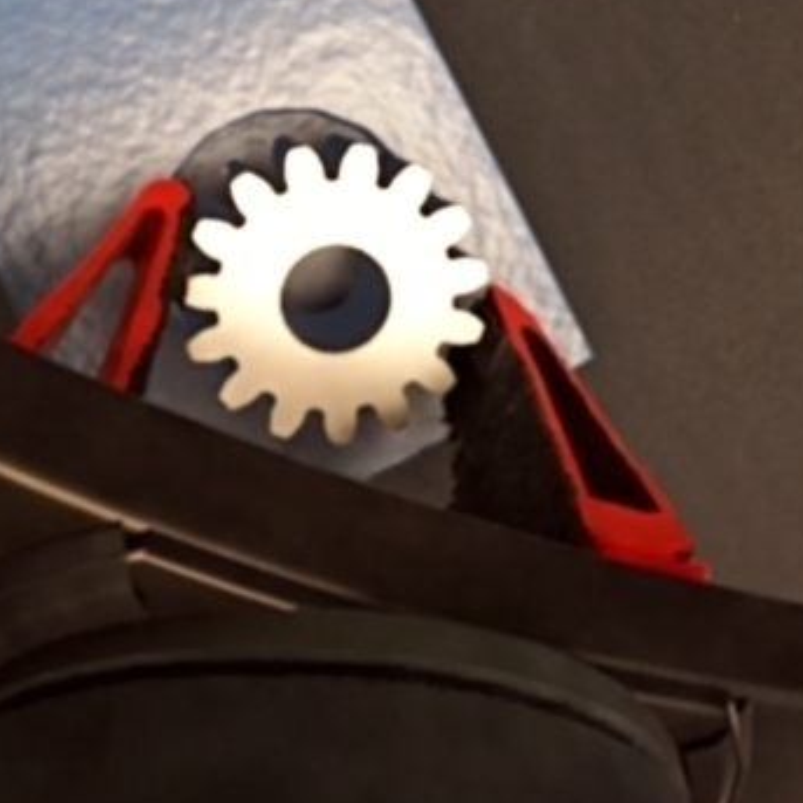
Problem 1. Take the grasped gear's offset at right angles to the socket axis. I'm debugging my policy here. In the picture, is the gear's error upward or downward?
Downward
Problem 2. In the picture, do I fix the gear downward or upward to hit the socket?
Fix it upward in the picture.
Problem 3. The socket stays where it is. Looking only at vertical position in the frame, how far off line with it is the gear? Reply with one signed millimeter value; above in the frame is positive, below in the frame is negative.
-3.4 mm
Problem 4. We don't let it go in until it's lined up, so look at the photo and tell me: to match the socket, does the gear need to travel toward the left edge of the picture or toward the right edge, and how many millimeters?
Toward the left edge, 3.0 mm
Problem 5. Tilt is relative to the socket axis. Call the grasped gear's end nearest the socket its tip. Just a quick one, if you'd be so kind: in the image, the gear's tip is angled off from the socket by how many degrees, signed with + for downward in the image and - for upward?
-6°
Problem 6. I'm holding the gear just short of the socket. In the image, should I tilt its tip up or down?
Down
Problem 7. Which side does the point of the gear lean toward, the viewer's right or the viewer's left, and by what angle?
The viewer's left, 3°
